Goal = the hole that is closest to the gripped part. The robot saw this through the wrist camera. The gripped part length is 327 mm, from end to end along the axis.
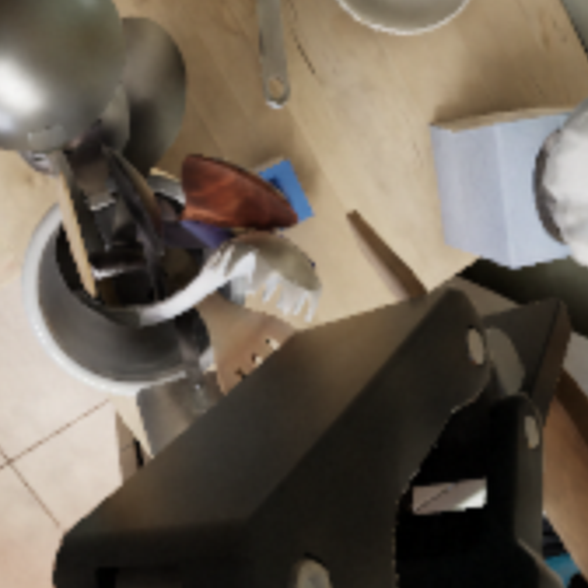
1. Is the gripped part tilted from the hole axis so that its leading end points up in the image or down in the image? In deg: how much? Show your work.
Leading end at x=359, y=231
50 mm back along its center line: x=376, y=251
If it were straight, that would be at x=389, y=246
The difference has a component of 4.5 px down in the image
At about 2.08 px/mm, that's 4.5 / 2.08 = 2.2 mm
Its rear end leans asin(2.2 / 50) = 3° that way, so its leading end points up in the image
Answer: Up, 3 degrees
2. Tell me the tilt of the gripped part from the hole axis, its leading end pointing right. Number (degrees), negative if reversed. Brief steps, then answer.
Leading end at x=359, y=231
50 mm back along its center line: x=376, y=251
If it were straight, that would be at x=389, y=246
The difference has a component of 12.7 px left
At about 2.0 px/mm, that's 12.7 / 2.0 = 6.4 mm
Its rear end leans asin(6.4 / 50) = 7° that way, so its leading end points right
Answer: 7
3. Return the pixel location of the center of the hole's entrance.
x=279, y=195
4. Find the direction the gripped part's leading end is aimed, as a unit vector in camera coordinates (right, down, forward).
[-0.10, -0.25, 0.96]
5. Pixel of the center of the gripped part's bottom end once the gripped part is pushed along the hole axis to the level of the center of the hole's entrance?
x=278, y=193
